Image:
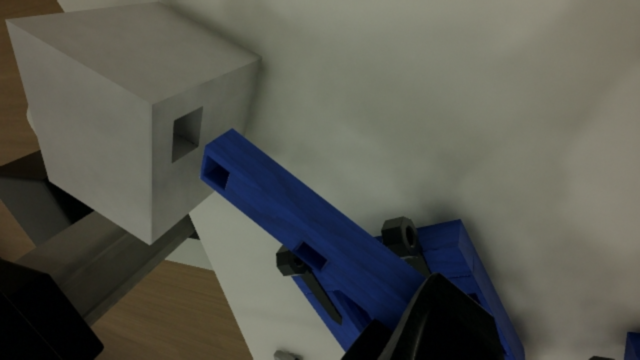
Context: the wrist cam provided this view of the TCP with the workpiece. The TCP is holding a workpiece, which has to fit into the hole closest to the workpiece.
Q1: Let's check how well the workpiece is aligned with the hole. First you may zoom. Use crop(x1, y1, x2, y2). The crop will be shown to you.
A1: crop(160, 80, 440, 360)
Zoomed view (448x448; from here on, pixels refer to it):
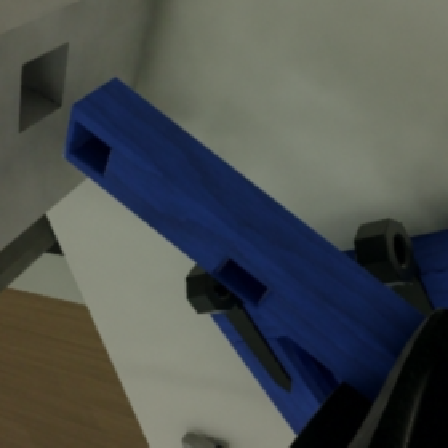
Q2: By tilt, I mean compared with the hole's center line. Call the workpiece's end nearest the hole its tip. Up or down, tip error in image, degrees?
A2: Up 8°
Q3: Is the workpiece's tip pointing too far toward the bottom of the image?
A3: No
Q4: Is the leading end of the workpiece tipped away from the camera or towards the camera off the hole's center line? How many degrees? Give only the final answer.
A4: 2° towards
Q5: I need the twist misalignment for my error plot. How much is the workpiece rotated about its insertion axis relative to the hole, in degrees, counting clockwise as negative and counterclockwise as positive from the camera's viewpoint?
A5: 6°
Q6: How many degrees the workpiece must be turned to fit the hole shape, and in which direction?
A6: 6° clockwise
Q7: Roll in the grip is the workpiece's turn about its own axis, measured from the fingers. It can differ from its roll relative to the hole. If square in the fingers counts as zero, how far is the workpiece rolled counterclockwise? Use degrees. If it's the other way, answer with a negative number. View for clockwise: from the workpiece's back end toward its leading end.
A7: 8
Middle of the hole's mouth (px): [43, 87]
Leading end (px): [88, 116]
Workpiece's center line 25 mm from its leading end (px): [186, 193]
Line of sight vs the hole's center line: 61°
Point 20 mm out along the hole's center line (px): [126, 136]
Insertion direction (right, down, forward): [-0.86, -0.49, 0.11]
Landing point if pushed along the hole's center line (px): [42, 89]
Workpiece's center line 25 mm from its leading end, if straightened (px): [195, 179]
